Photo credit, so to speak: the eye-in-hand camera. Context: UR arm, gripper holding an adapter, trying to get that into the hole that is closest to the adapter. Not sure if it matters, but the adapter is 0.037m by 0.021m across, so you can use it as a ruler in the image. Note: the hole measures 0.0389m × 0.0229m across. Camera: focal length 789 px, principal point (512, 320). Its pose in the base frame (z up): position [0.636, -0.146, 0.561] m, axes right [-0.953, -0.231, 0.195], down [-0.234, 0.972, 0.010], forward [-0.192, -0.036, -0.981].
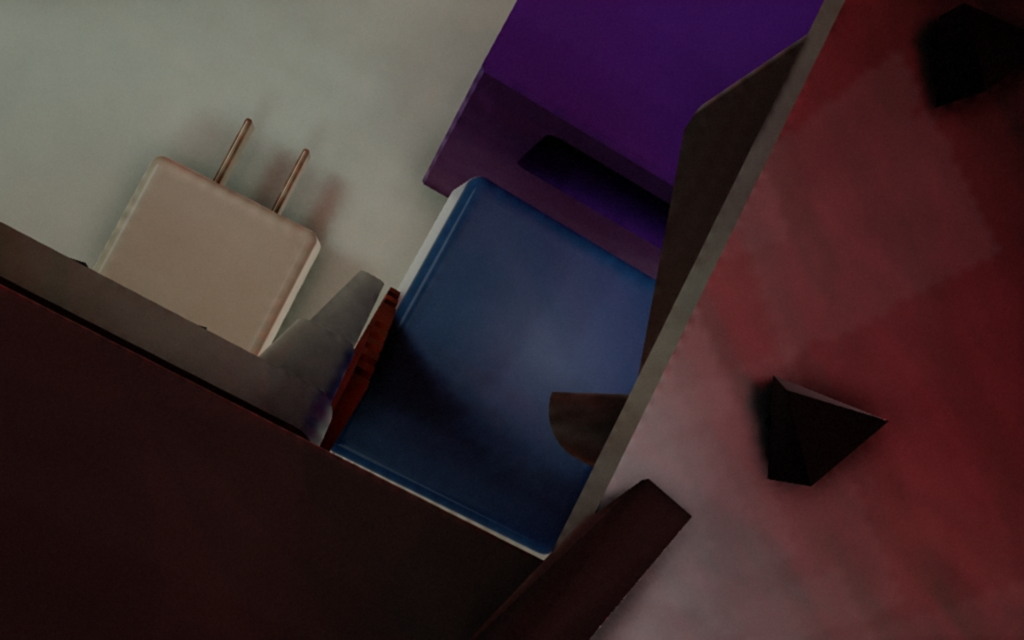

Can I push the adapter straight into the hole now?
No. Tilt the adapter's tail end 3 deg toward the viewer, pivoting on its leading end. Twist it 2 deg anticlockwise, as seen from its tail end. Shift the adapter 7.9 mm to the right and 1.8 mm toward the viewer. Then slide it straight in.
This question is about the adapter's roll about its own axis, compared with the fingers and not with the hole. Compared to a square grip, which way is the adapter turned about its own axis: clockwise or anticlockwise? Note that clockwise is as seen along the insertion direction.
Clockwise
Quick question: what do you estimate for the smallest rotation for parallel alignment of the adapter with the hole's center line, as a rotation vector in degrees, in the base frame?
[3, -1, 1]
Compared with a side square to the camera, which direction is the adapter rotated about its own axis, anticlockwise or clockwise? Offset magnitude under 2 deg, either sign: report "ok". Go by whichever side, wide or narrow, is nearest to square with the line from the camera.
Clockwise
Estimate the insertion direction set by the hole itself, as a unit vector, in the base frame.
[-0.25, -0.97, 0.00]
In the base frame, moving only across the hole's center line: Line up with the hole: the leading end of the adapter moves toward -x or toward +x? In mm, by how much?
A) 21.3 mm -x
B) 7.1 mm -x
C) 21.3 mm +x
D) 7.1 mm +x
B
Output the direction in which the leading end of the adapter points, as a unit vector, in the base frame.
[-0.26, -0.96, 0.06]
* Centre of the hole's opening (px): (641, 215)
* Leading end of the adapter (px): (572, 233)
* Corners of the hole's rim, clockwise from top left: (514, 163), (549, 131), (785, 273), (713, 279)
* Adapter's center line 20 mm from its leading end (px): (509, 348)
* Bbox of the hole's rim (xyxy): [514, 131, 785, 279]
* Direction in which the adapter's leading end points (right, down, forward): [0.48, -0.87, 0.03]
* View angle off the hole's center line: 74 deg
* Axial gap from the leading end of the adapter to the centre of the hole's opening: 7.0 mm
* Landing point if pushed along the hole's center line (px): (593, 194)
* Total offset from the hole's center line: 8.1 mm
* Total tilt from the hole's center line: 3 deg
